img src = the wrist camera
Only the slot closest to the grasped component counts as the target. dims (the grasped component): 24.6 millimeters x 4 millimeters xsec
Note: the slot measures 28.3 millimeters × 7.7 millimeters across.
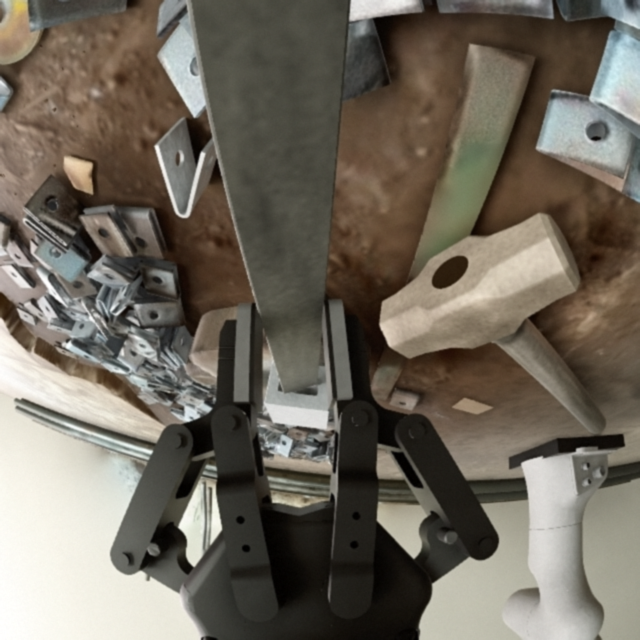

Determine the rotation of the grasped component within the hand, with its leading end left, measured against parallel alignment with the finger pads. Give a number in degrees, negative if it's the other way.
0.0
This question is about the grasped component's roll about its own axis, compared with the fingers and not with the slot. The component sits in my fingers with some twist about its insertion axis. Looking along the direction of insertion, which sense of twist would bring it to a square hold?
Clockwise
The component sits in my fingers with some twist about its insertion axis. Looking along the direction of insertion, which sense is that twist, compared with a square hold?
Counterclockwise
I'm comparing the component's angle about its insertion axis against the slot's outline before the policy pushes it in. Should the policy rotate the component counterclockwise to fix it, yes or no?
No.
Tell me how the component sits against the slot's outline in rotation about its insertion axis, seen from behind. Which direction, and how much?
Counterclockwise, 24.4 degrees
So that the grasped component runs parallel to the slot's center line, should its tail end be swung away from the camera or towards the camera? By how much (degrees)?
6.8° away
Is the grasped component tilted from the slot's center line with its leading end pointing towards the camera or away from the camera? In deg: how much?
6.8° away
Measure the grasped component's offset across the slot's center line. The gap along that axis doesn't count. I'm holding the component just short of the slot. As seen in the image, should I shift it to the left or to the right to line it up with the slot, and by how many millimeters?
To the left, 2 mm
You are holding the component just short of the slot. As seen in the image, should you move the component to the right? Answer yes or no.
No
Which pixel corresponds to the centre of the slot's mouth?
x=298, y=388
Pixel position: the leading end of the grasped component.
x=300, y=386
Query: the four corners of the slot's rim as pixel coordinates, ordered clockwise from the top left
x=279, y=381, x=318, y=385, x=317, y=396, x=277, y=391
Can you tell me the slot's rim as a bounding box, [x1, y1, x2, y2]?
[277, 381, 318, 396]
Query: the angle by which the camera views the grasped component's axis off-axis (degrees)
14.1
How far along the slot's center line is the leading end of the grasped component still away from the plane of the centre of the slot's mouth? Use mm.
1 mm
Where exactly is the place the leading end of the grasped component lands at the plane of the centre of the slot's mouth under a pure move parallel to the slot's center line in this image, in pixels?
x=300, y=387
